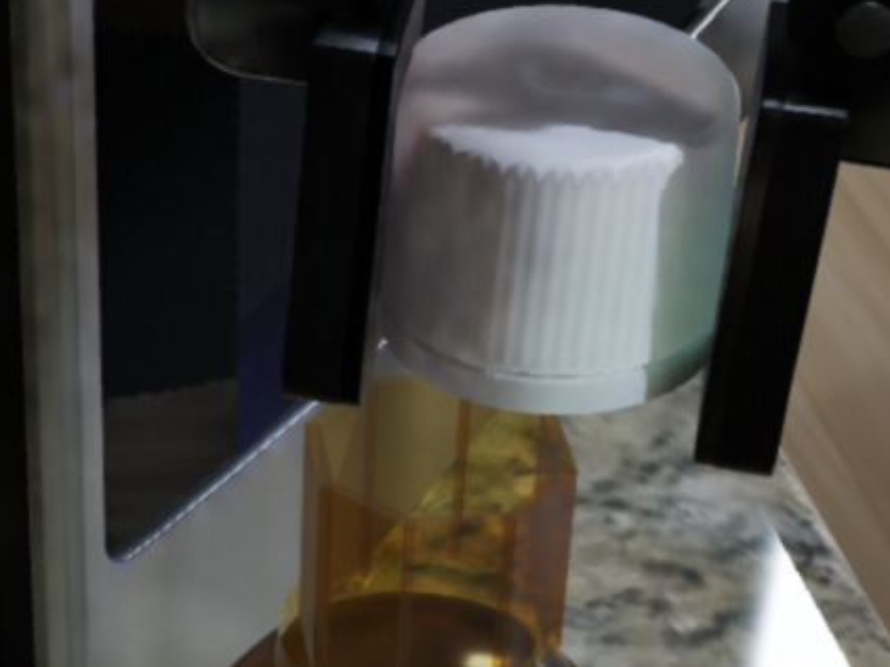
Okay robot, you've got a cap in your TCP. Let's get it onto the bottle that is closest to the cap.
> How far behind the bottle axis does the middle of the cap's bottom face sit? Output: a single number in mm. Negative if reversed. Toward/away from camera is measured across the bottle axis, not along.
0
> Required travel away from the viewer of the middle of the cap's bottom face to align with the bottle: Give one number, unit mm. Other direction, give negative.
0
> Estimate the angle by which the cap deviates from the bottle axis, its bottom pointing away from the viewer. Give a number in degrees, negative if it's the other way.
-1
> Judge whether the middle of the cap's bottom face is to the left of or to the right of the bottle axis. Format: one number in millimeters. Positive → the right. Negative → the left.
+9
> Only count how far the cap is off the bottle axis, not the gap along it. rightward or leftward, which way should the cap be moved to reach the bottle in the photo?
leftward
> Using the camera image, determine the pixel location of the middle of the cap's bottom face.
[547, 321]
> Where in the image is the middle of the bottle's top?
[439, 445]
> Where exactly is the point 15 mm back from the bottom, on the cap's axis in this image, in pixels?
[556, 175]
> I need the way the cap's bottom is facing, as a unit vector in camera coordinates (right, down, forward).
[0.03, 0.84, 0.54]
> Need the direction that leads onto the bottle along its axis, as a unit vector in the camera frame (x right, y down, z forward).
[0.01, 0.83, 0.55]
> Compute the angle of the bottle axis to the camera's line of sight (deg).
55
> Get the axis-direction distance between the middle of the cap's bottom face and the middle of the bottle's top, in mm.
14
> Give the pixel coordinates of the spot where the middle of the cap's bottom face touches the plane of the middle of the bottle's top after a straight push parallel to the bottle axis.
[537, 452]
